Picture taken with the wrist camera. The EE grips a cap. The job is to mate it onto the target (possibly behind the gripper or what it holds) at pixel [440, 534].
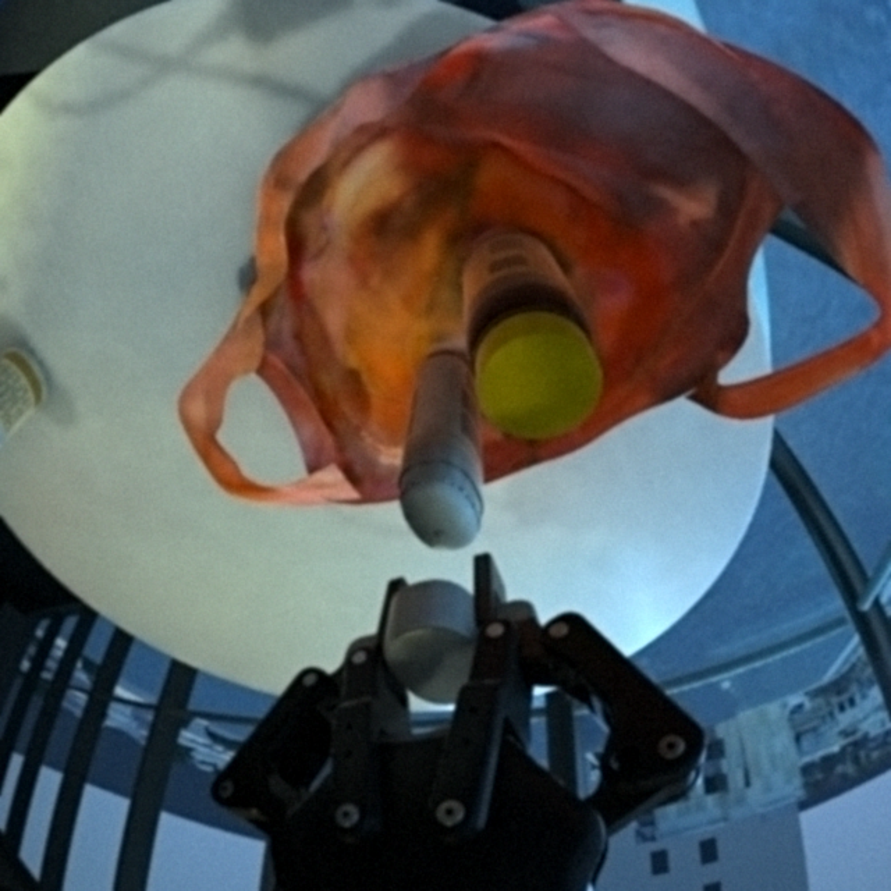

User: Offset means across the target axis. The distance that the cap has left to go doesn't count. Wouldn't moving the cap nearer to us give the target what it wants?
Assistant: Yes
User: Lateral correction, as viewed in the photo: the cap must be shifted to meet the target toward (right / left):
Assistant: Left
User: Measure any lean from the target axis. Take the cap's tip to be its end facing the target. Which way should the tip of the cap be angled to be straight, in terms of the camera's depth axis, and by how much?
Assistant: Toward the camera, 17°
